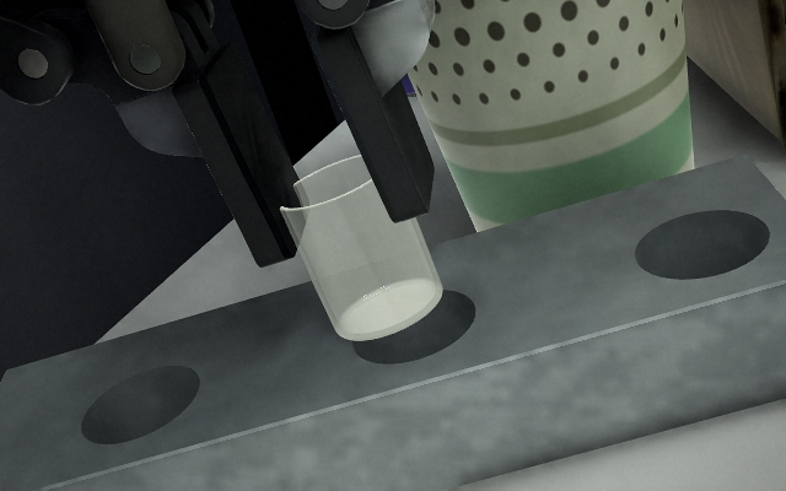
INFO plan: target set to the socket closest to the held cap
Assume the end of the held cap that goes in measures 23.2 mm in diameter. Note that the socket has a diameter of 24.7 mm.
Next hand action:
Tilt the held cap's top 3.4° right and 6.0° to the near side, pivoting on its lower end. Shift the held cap 3.3 mm right and 4.7 mm to the near side. Then push it straight in.
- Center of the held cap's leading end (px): (390, 311)
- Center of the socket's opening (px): (413, 325)
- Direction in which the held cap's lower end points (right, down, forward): [0.36, 0.87, 0.34]
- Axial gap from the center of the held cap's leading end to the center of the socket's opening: 2.0 mm
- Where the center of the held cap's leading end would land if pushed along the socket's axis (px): (393, 319)
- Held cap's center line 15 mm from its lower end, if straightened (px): (367, 246)
